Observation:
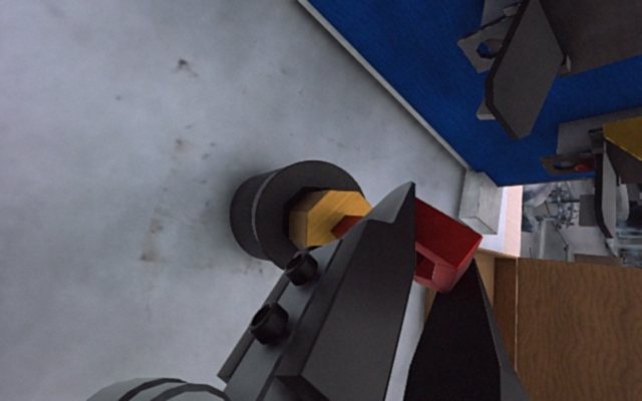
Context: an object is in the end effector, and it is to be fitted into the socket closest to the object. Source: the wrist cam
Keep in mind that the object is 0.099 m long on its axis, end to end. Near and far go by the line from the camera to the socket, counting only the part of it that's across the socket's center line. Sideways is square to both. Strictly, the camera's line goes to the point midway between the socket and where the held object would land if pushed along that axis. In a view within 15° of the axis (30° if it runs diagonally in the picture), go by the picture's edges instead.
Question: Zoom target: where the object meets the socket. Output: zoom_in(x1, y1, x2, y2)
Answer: zoom_in(210, 80, 520, 390)
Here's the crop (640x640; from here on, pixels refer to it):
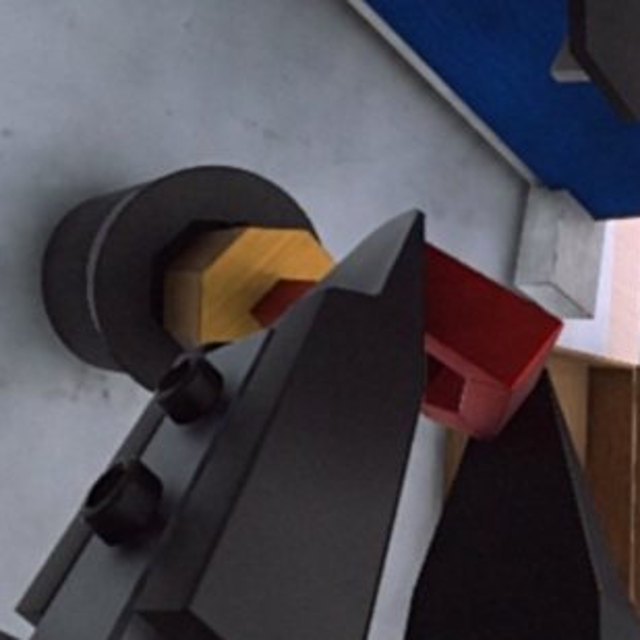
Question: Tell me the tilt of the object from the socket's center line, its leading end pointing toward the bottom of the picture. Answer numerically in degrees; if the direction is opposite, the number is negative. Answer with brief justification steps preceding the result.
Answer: Leading end at (227, 299)
50 mm back along its center line: (319, 315)
If it were straight, that would be at (307, 330)
The difference has a component of 18.3 px toward the top of the picture
At about 5.66 px/mm, that's 18.3 / 5.66 = 3.2 mm
Its rear end leans asin(3.2 / 50) = 4° that way, so its leading end points toward the bottom of the picture
Answer: 4
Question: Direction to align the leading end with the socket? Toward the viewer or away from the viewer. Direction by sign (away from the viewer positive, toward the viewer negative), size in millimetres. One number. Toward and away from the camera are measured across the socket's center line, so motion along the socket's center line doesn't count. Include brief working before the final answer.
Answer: Leading end at (227, 299), socket at (217, 287)
Gap along the axis ≈ 1.8 mm
Pushed straight in, it lands at (225, 298)
Its miss has a component of 11.3 px away from the viewer
Scale that way ≈ 3.75 px/mm
Offset = 11.3 / 3.75 = 3.0 mm
Answer: -3.0
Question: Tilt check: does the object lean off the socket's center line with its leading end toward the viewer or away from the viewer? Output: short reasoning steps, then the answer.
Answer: Leading end at (227, 299)
50 mm back along its center line: (319, 315)
If it were straight, that would be at (307, 330)
The difference has a component of 6.8 px away from the viewer
At about 5.16 px/mm, that's 6.8 / 5.16 = 1.3 mm
Its rear end leans asin(1.3 / 50) = 1° that way, so its leading end points toward the viewer
Answer: Toward
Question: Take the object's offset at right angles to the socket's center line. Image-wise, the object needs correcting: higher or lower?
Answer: Higher
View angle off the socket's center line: 16°
